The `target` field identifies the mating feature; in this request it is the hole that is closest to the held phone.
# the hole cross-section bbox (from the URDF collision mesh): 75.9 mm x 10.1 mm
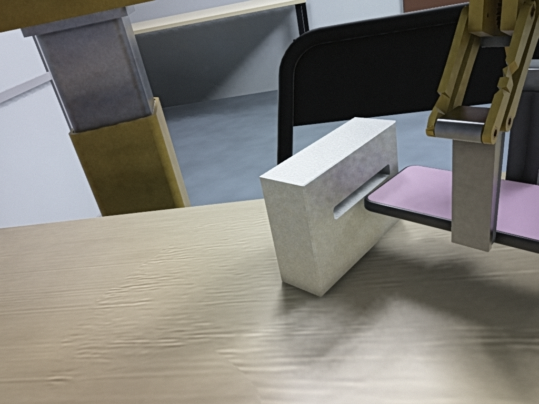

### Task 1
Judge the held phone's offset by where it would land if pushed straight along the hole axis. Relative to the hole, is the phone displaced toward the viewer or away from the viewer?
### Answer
Away from the viewer
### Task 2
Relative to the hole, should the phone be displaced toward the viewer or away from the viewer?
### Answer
Toward the viewer
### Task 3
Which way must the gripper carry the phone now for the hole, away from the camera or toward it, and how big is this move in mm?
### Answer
Toward the camera, 24.7 mm.
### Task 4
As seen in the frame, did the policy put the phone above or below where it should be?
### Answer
Above
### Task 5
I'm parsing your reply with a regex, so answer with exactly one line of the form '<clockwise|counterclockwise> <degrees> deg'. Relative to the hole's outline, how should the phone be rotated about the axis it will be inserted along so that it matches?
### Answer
counterclockwise 3 deg
